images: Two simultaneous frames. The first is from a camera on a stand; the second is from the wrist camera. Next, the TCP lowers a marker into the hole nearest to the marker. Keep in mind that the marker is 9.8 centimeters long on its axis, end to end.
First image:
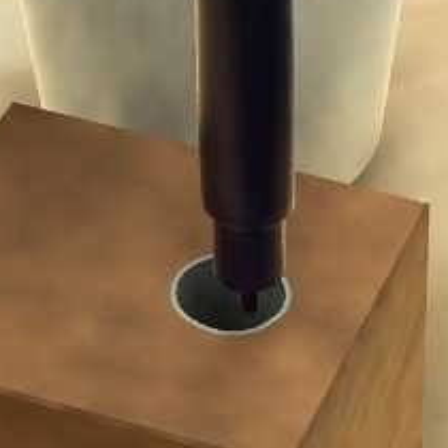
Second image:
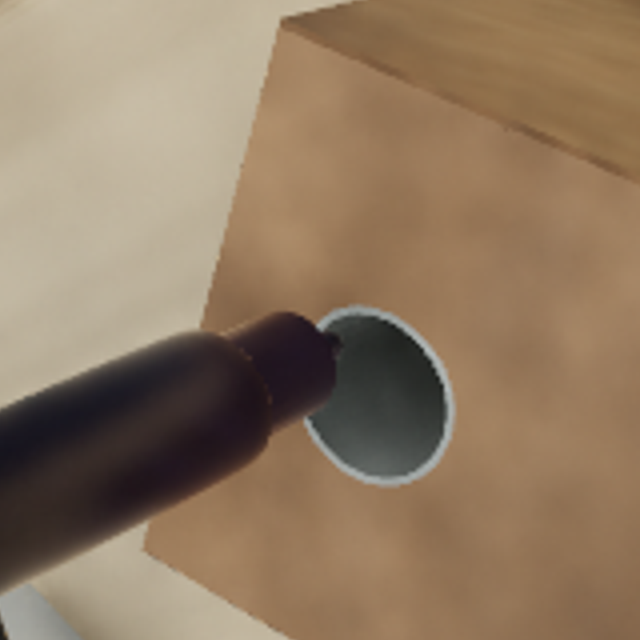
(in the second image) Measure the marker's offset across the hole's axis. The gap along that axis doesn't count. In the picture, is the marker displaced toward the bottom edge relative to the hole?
No

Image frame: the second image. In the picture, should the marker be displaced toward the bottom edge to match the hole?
Yes

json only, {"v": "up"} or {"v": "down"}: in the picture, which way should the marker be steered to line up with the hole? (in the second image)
{"v": "down"}
